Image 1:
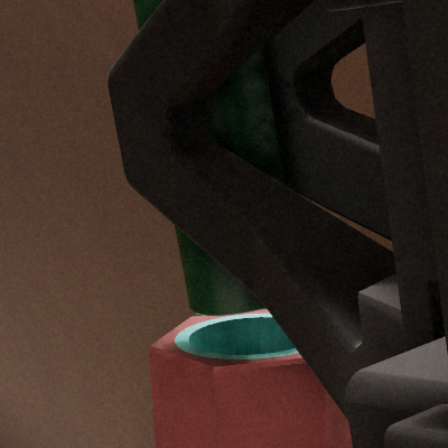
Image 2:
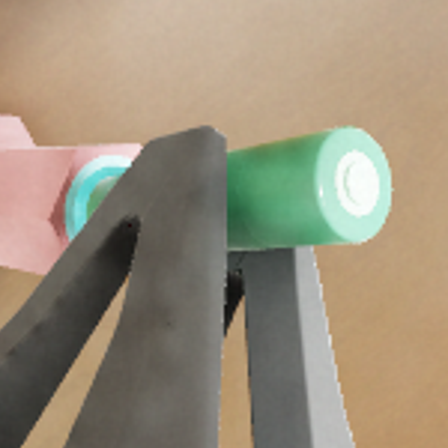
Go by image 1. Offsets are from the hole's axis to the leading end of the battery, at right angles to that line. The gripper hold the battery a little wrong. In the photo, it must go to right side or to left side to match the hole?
Right side
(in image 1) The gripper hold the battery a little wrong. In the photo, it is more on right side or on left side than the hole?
Left side
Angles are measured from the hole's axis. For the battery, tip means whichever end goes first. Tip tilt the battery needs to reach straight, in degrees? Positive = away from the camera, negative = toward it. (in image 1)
+3°
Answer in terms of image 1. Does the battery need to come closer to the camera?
No.
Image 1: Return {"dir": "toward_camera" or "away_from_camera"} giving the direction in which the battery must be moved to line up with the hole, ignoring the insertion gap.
{"dir": "away_from_camera"}
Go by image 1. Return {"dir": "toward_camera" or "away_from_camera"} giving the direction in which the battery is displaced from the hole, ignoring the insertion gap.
{"dir": "toward_camera"}
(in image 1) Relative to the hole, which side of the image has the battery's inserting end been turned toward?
Right
